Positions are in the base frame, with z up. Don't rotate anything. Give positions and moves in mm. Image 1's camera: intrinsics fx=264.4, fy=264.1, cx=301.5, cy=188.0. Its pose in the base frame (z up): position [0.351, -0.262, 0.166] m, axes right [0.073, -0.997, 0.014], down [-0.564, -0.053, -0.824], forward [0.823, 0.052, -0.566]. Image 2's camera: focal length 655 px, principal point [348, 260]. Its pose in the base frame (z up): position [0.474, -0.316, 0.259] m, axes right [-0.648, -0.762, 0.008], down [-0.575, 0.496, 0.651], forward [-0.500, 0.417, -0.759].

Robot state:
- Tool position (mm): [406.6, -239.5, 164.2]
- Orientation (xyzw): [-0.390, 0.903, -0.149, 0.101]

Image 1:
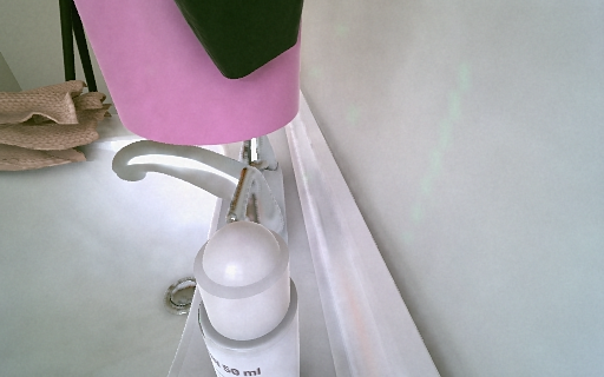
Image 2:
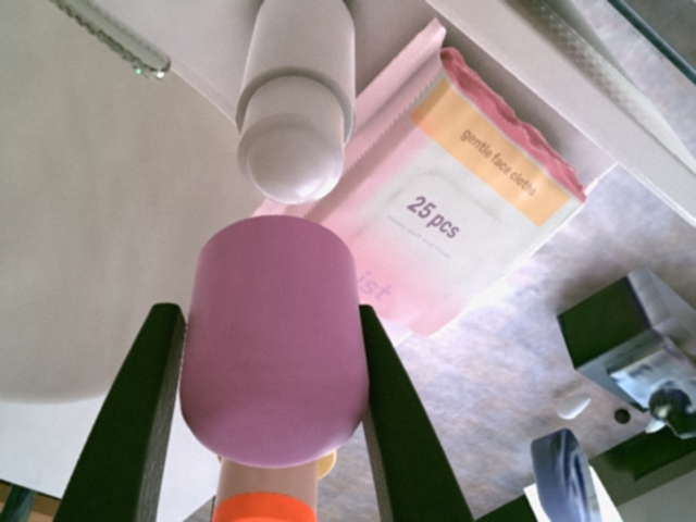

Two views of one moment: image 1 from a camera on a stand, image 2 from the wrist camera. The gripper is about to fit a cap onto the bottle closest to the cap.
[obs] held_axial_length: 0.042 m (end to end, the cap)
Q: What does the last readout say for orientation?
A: [-0.390, 0.903, -0.149, 0.101]

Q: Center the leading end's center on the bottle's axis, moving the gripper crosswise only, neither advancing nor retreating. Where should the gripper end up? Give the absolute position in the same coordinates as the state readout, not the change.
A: [406.5, -239.8, 164.2]

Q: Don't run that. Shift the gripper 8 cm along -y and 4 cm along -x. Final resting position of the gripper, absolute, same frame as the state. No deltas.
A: [366.6, -319.5, 164.2]
